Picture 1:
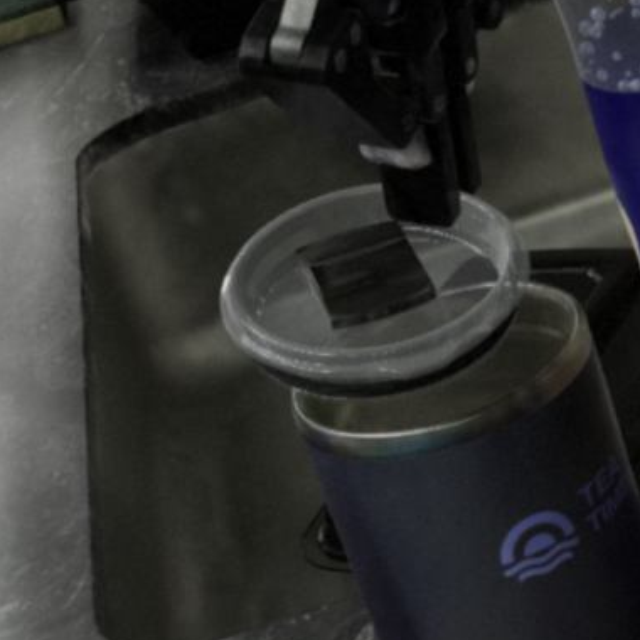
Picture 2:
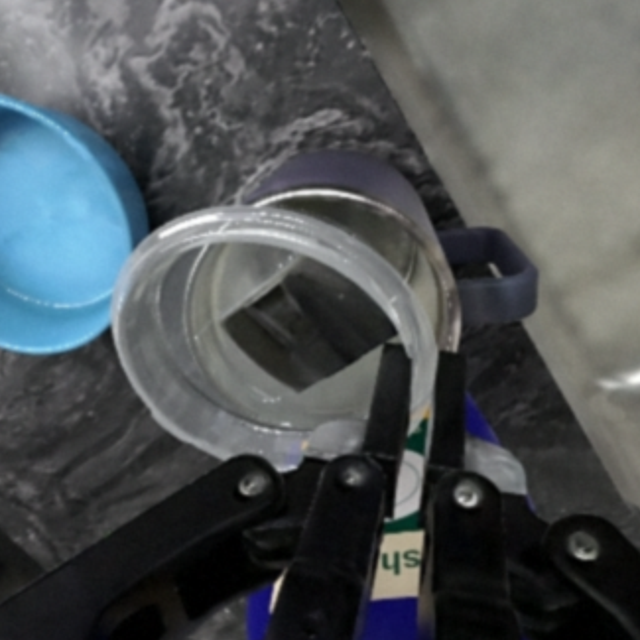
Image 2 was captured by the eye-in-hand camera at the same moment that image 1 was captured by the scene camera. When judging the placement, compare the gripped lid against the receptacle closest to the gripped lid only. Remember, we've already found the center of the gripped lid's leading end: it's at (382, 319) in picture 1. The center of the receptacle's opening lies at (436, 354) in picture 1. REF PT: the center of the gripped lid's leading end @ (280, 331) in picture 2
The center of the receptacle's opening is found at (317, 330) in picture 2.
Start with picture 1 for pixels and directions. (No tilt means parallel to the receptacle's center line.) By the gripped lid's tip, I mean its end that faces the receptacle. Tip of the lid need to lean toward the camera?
Yes
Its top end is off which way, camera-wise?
Toward the camera.
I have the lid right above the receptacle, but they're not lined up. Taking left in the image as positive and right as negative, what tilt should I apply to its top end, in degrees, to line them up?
7°
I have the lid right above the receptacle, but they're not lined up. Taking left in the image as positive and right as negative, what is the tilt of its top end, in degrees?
-7°
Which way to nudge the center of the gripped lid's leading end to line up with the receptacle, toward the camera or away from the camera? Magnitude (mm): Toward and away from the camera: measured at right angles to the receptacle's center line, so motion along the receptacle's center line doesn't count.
Away, 3.1 mm
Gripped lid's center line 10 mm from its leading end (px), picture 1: (377, 291)
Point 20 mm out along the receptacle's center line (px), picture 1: (415, 294)
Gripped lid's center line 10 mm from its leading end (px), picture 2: (271, 352)
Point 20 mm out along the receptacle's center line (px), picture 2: (311, 359)
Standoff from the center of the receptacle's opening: 17.5 mm
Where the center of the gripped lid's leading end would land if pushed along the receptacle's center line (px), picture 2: (288, 308)
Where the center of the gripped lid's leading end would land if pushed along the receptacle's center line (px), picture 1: (400, 371)
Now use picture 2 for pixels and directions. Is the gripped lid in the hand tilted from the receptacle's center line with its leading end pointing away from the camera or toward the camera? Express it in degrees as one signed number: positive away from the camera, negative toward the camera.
-13
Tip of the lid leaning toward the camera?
Yes
